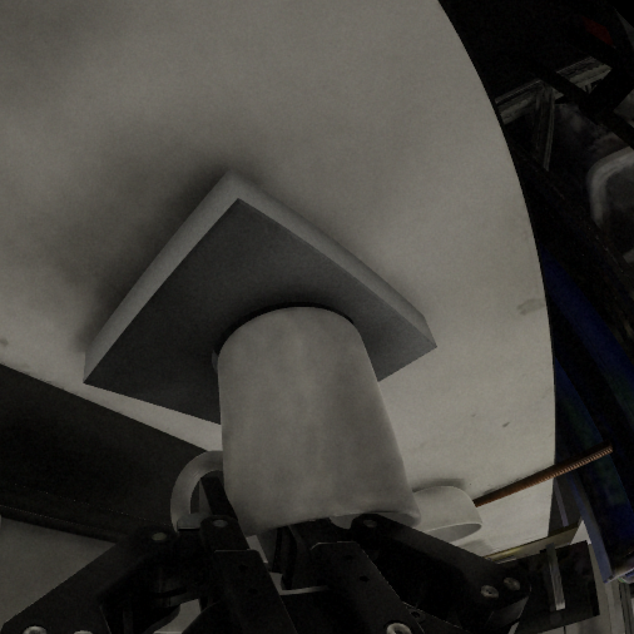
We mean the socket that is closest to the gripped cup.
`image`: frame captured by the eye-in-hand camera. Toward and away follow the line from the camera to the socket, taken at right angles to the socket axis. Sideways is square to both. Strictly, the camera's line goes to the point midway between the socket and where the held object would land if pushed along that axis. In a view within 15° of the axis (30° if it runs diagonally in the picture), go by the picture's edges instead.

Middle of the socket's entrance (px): [287, 355]
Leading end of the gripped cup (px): [289, 351]
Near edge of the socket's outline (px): [275, 304]
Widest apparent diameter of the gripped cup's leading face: 137 px
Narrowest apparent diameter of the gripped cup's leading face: 82 px
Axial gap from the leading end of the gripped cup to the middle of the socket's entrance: 2.2 mm
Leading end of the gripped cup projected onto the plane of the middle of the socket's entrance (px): [288, 347]
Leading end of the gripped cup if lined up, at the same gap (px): [288, 359]

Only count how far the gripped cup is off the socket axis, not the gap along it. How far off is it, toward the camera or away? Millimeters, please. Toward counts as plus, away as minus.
+5.1 mm

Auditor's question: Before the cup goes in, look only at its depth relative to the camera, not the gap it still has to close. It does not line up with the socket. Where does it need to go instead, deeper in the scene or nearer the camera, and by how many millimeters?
Deeper in the scene, 5.1 mm

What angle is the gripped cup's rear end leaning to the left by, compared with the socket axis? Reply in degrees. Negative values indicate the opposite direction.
-1
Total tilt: 1°
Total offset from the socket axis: 5.2 mm
